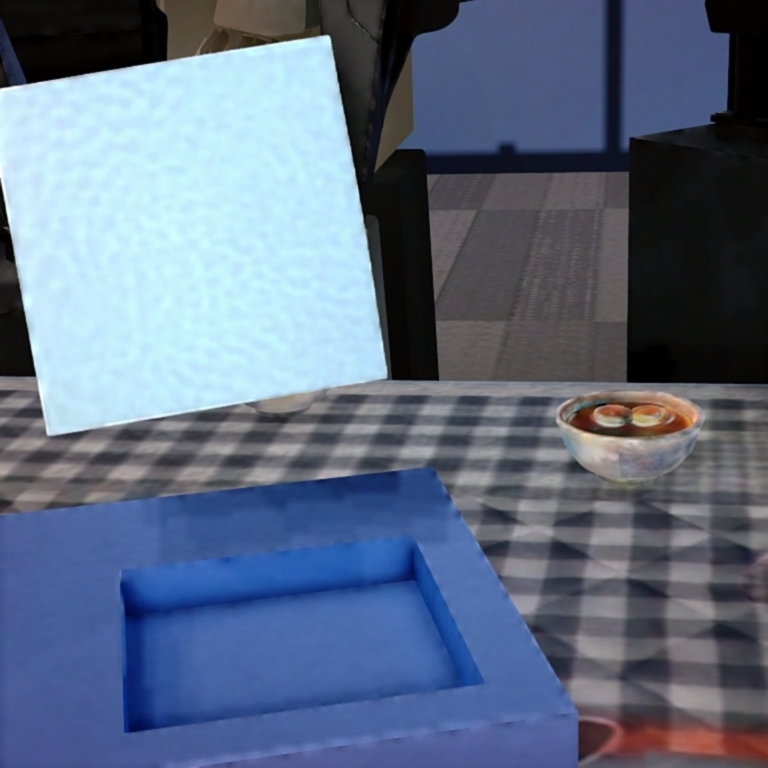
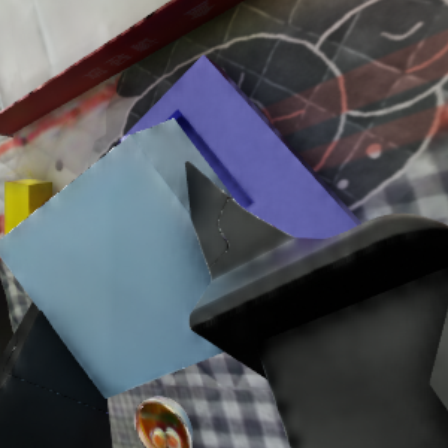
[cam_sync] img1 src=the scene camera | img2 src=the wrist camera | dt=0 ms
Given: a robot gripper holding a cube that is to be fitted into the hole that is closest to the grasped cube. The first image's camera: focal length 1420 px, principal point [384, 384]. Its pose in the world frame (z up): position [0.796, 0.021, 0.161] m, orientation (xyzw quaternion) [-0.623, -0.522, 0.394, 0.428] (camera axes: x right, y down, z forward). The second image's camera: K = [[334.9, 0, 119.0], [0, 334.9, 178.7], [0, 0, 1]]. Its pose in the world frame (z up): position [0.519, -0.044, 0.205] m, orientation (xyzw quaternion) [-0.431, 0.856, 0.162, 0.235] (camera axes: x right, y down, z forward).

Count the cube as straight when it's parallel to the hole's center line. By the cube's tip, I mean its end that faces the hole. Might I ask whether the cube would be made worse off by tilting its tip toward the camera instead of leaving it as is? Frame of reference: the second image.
No

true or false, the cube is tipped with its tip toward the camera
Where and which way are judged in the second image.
false

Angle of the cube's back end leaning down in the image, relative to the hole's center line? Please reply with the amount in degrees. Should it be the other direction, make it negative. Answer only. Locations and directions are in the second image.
13

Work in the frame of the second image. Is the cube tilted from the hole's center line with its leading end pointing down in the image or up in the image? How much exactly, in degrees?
up, 13°

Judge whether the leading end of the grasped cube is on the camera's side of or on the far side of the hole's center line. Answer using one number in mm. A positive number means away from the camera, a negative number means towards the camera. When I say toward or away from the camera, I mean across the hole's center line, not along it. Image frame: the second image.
-11.5

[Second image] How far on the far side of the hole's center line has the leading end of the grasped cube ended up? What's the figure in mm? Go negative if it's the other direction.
-11.5

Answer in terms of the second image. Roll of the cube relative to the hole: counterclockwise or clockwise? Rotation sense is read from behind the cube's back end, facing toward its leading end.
clockwise

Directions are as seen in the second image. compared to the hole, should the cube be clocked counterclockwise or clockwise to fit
counterclockwise

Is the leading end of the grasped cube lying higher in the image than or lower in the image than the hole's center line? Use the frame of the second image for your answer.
lower

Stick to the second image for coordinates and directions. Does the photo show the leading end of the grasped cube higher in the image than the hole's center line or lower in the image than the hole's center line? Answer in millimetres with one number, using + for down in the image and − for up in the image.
10.5
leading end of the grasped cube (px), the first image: [226, 395]
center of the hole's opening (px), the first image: [286, 621]
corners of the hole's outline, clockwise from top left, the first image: [119, 570], [412, 535], [486, 683], [123, 733]
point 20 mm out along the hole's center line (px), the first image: [279, 527]
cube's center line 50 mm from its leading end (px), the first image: [181, 136]
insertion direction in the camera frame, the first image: [0.04, 0.95, 0.32]
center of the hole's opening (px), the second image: [171, 188]
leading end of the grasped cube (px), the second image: [161, 213]
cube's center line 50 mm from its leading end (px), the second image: [126, 268]
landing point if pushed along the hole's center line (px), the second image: [195, 201]
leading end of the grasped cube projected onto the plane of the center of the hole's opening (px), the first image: [243, 594]
